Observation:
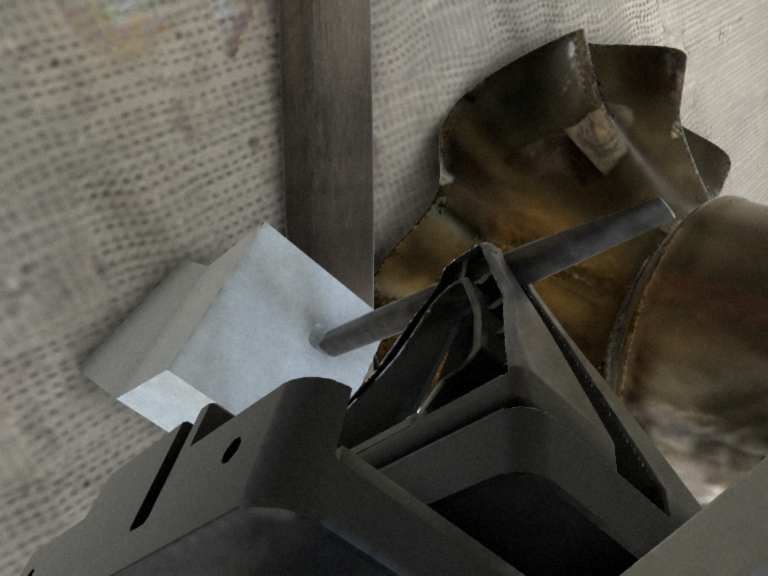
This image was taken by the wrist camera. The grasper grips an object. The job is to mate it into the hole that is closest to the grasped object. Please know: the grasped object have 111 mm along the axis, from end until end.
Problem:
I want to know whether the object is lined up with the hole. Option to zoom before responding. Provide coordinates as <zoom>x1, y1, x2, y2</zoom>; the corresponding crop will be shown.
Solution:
<zoom>270, 280, 390, 400</zoom>
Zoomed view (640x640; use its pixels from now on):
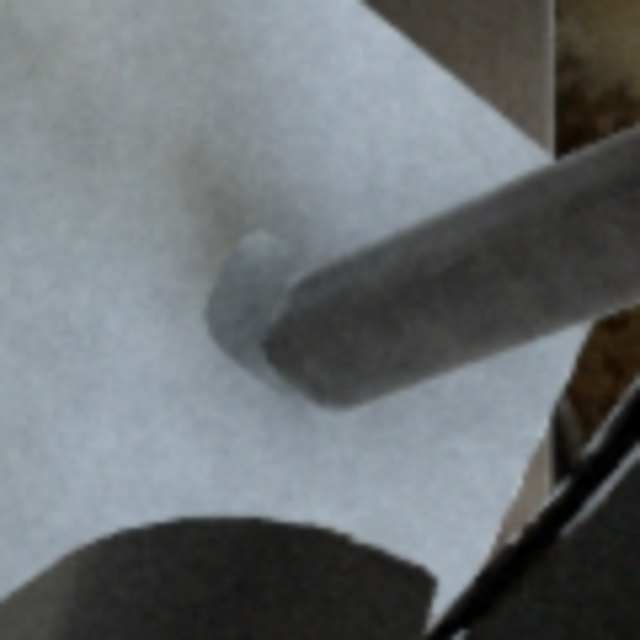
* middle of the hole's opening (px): [277, 313]
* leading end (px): [315, 345]
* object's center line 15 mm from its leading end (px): [466, 284]
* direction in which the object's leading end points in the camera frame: [-0.60, 0.28, 0.75]
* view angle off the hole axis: 35°
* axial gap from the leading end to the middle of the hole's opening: 3 mm
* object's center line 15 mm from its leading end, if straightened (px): [464, 281]
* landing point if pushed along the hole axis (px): [290, 356]
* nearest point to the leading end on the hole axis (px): [302, 302]

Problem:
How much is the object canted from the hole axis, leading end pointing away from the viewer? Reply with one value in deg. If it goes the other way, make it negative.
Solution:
0
